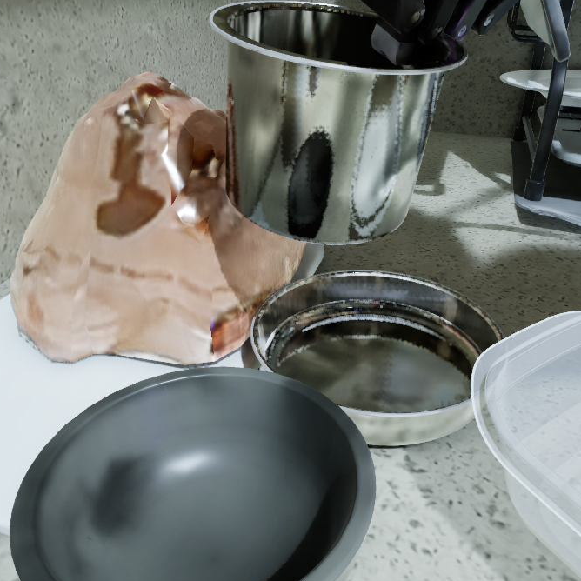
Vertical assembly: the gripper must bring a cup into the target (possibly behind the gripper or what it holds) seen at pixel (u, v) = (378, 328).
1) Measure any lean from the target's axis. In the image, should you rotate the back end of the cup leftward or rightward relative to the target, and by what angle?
Leftward, 6°

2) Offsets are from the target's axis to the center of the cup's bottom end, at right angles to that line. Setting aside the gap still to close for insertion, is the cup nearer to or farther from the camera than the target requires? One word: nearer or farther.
farther

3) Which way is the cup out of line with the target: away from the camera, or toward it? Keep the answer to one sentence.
It is out of line away from the camera.

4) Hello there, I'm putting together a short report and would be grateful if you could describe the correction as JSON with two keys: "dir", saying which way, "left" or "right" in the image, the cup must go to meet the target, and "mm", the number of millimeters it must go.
{"dir": "right", "mm": 34.7}

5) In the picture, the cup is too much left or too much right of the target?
Too much left

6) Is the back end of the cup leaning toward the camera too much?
Yes

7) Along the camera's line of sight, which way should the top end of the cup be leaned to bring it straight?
Away from the camera

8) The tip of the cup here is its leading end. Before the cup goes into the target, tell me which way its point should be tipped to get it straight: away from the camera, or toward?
Toward
